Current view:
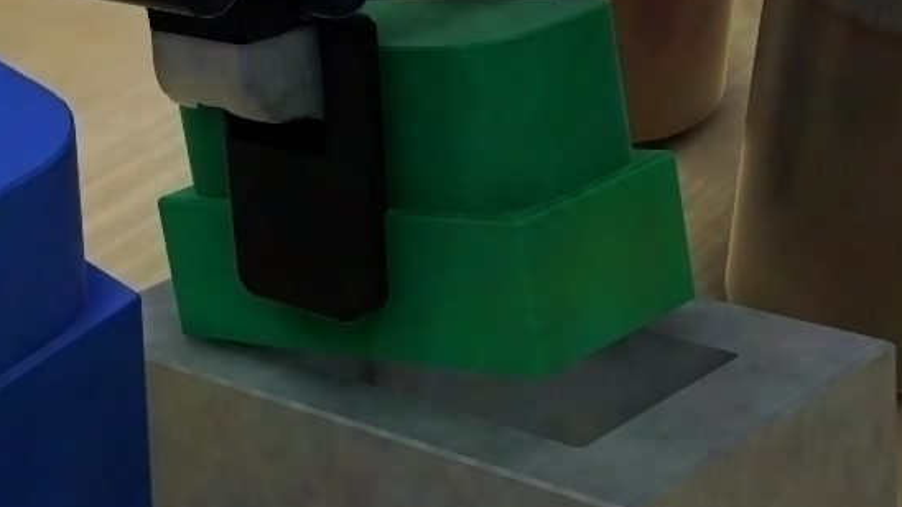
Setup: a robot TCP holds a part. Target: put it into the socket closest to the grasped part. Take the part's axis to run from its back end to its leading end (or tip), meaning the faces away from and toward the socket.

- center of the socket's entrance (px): (459, 343)
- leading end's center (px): (428, 316)
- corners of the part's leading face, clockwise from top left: (179, 334), (337, 265), (698, 296), (542, 379)
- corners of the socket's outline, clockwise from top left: (197, 332), (362, 257), (741, 354), (581, 449)
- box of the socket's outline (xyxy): [197, 257, 741, 449]
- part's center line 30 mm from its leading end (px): (390, 90)
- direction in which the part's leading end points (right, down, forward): [0.17, 0.97, 0.19]
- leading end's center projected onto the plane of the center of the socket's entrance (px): (431, 349)
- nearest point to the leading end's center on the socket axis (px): (457, 309)
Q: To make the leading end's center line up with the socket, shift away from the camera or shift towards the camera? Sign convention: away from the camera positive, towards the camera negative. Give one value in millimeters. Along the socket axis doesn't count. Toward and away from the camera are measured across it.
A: 1.5
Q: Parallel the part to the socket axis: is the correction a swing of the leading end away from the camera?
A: yes
